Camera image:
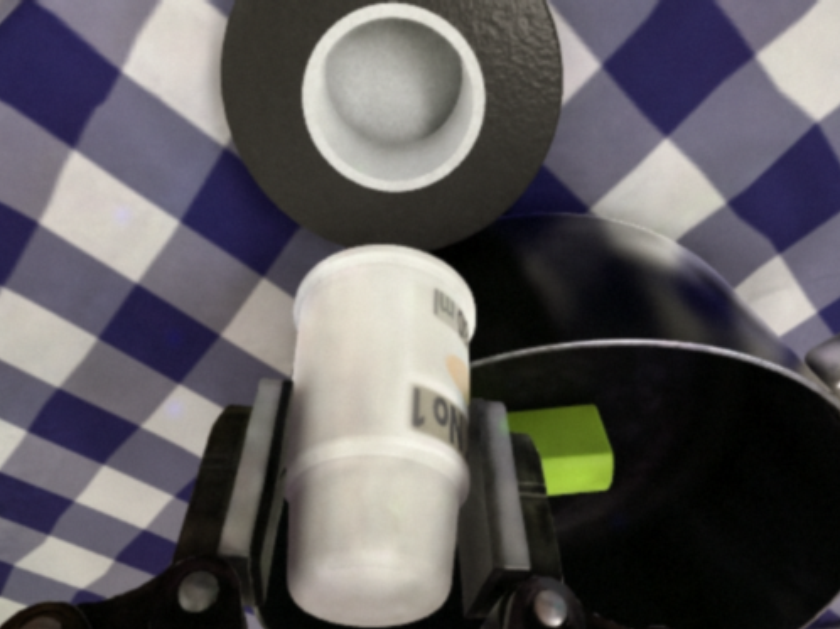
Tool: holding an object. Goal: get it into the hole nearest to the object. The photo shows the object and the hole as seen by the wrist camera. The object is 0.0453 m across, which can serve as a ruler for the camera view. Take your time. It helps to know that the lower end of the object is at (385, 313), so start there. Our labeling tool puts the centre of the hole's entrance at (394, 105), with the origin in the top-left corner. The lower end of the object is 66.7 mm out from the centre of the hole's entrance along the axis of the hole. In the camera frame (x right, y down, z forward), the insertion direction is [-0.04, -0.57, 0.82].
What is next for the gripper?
Swing the object's rear end 11 deg closer to the camera, pivoting on its leading end. Move the object 2.0 mm right and 33.7 mm closer to the camera. Then slide it straight in.
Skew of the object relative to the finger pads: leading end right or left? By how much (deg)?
0 deg
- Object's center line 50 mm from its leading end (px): (375, 493)
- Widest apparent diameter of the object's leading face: 180 px
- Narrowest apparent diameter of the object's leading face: 127 px
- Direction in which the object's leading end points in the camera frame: [0.00, -0.71, 0.70]
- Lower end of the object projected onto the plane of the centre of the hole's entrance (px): (387, 205)
